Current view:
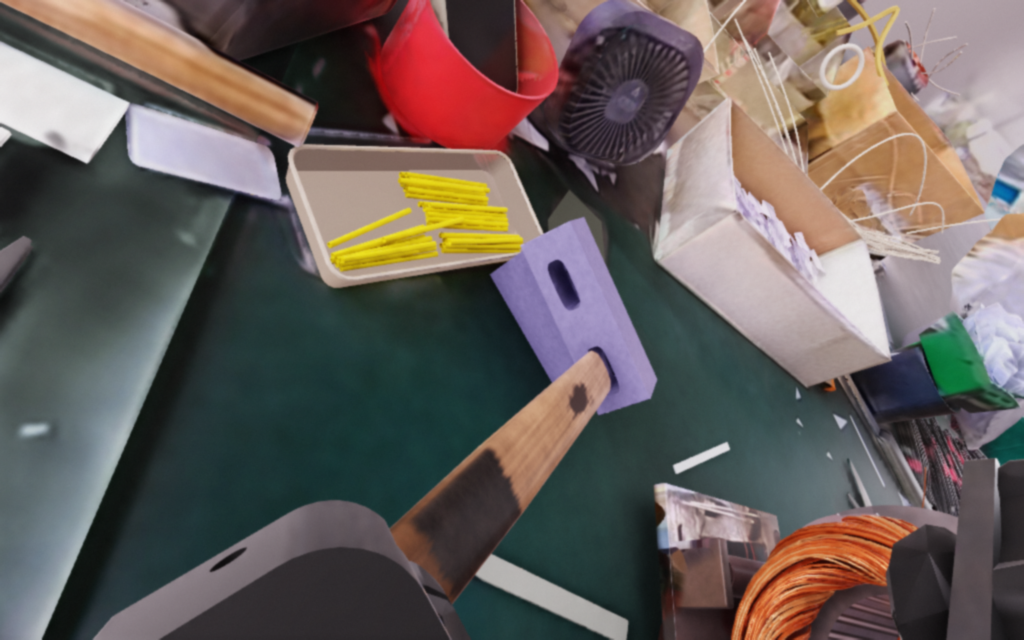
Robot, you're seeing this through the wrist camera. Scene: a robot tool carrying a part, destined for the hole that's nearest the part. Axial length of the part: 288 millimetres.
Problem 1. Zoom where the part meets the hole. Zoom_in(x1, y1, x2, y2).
zoom_in(500, 280, 680, 460)
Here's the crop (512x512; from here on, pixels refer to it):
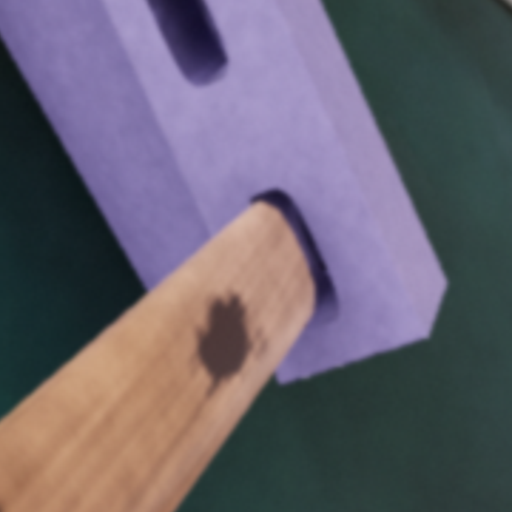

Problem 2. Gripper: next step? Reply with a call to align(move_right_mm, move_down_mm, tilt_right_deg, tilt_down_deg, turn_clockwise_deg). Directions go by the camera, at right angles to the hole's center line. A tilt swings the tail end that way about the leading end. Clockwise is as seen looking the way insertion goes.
align(-2.0, 6.0, 8, -5, 0)

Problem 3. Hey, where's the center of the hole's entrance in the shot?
x=293, y=259

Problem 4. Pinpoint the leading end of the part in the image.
x=295, y=246

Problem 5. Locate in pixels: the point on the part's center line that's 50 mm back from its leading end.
x=183, y=368

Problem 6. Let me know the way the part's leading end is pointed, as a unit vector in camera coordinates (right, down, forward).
[0.47, -0.30, 0.83]

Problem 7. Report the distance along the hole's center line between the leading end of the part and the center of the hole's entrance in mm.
10.1 mm
